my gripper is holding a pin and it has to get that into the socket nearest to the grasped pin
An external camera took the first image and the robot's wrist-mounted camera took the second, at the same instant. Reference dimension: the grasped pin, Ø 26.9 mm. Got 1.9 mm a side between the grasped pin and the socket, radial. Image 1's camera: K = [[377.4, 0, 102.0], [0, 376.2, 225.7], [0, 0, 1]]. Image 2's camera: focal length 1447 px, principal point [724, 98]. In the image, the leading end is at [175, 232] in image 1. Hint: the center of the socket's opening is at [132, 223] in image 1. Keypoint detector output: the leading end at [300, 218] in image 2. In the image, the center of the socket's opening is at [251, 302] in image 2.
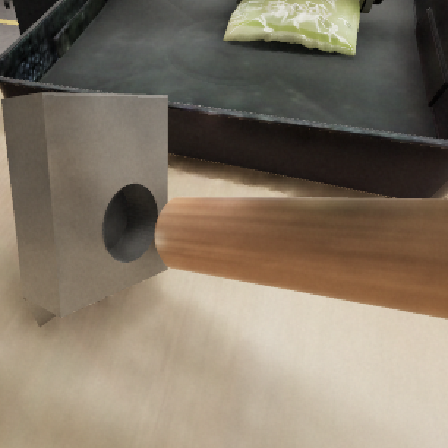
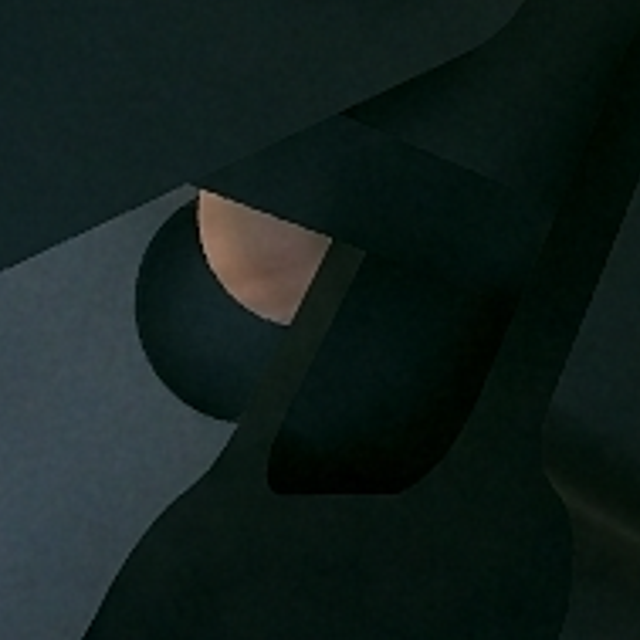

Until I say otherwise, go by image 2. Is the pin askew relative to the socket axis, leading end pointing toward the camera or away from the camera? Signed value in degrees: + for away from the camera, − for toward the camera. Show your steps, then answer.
If it were straight, the pin would be seen about 31° from end-on
It's seen about 25° from end-on
Its rear end leans 31 - 25 = 6° toward the camera, so its leading end points away from the camera
So: 6

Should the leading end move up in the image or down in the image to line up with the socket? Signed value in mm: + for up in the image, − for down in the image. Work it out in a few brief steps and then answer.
Leading end at [300, 218], socket at [251, 302]
Gap along the axis ≈ 14.1 mm
Pushed straight in, it lands at [244, 235]
Its miss has a component of 66.0 px up in the image
Scale that way ≈ 7.68 px/mm
Offset = 66.0 / 7.68 = 8.6 mm
So: -8.6

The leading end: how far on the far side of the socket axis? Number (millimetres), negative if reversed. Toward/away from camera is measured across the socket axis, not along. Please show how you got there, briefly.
Image 2: leading end at [300, 218], socket at [251, 302]
Image 1: leading end at [175, 232], socket at [132, 223]
Let g be the gap along the axis, d the offset away from image 2's camera, and s the offset downward in image 2
s ≈ -8.6 mm
In image 2 it looks 7.8 mm out along the axis: 0.48 g + 0.88 d + 0.04 s = 7.8
In image 1 it looks 16.4 mm out along the axis: 0.75 g + 0.13 d - 0.65 s = 16.4
Solving: g = 14.1 mm, d = 1.5 mm
So: 1.5
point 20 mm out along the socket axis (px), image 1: [174, 232]
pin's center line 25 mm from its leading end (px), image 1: [238, 238]
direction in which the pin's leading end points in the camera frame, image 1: [-0.67, -0.07, 0.74]
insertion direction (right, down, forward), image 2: [-0.71, 0.21, 0.67]
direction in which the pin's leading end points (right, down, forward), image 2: [-0.64, 0.19, 0.74]
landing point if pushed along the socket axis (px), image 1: [146, 226]
